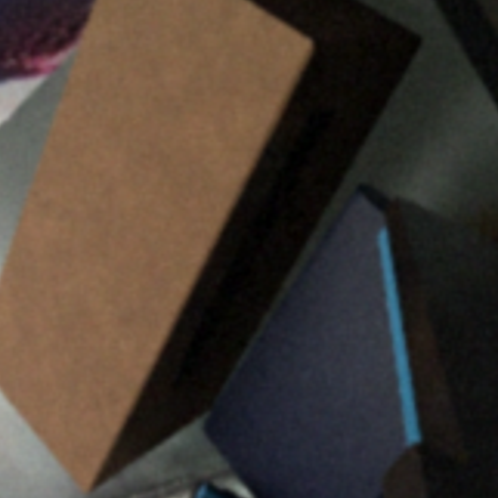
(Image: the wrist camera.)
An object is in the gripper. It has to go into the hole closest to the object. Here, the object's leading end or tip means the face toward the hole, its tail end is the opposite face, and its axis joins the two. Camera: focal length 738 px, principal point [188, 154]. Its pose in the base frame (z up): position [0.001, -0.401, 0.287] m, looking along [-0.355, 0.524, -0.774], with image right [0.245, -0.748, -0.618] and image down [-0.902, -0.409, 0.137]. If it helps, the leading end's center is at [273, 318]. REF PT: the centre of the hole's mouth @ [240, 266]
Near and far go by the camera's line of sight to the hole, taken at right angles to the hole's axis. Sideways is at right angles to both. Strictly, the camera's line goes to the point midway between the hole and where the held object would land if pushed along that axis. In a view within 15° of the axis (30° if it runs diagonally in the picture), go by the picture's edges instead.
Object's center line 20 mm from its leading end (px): [349, 403]
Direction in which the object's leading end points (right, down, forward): [-0.59, -0.61, 0.53]
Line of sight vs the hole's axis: 72°
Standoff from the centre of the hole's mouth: 8.7 mm
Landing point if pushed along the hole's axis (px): [238, 287]
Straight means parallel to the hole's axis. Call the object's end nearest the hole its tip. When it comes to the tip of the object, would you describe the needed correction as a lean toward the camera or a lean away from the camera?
Toward
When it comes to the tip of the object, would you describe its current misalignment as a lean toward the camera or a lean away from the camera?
Away
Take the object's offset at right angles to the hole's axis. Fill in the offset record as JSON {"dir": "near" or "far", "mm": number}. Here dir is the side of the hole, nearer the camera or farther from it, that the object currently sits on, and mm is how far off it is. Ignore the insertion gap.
{"dir": "far", "mm": 7.4}
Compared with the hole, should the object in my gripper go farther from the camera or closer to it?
It should go closer to the camera.
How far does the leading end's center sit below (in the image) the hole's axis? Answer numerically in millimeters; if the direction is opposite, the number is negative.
3.2
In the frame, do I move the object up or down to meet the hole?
up
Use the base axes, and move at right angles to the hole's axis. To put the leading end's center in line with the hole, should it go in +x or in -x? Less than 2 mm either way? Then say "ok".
+x
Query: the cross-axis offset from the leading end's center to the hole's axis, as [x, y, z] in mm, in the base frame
[6.7, -1.2, 4.3]
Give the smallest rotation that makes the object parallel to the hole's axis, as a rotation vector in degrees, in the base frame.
[8, -1, 3]
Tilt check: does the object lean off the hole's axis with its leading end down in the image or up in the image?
Up
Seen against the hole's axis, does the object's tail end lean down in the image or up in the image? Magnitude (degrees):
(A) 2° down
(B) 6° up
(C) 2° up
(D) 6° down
D
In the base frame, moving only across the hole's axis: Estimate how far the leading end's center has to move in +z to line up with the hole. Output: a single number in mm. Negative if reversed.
4.3
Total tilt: 8°
